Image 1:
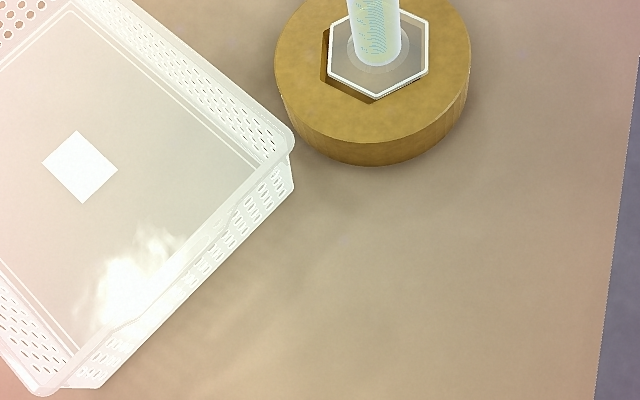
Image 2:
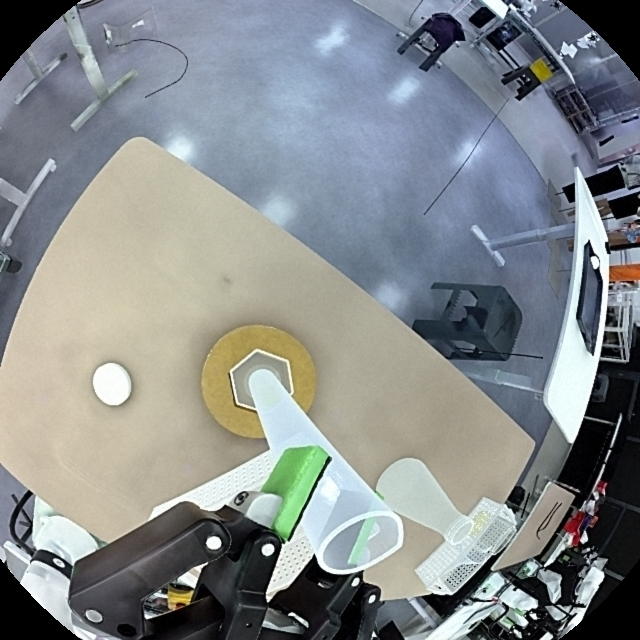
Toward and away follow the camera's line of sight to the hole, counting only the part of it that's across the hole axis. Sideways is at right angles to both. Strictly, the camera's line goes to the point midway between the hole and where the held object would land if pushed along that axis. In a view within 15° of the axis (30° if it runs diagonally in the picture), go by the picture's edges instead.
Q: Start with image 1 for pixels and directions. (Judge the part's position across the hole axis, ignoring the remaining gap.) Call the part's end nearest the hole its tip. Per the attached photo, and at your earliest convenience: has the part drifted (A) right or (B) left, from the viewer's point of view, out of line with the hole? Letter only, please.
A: A
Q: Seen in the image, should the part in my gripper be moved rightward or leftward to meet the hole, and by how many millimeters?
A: Leftward, 5.4 mm
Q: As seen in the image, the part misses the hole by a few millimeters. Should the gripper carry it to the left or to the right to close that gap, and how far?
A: To the left, 5.4 mm
